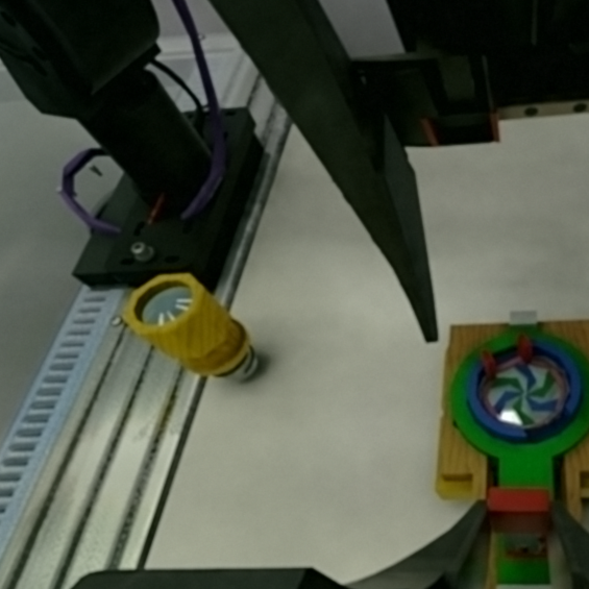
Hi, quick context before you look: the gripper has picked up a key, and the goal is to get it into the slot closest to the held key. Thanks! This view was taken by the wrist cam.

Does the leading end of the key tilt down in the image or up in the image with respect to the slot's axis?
Down
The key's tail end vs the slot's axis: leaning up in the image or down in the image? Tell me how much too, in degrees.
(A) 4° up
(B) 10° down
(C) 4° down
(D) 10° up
D
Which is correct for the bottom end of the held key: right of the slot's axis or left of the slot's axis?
Left
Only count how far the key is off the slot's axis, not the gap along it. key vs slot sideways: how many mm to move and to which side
2 mm, right
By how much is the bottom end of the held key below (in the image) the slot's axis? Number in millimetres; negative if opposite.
2
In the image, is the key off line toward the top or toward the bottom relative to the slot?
Toward the bottom
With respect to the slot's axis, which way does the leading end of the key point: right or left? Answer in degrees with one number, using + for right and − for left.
-1
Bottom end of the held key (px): (522, 549)
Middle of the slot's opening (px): (526, 546)
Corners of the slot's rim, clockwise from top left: (508, 540), (545, 539), (545, 553), (508, 553)
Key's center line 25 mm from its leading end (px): (520, 528)
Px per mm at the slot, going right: 2.1
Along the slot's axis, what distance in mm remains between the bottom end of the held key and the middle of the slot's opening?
Hard to tell from nearly end-on: probably 0 to 18 mm. A side view would help.
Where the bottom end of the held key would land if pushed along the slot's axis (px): (522, 551)
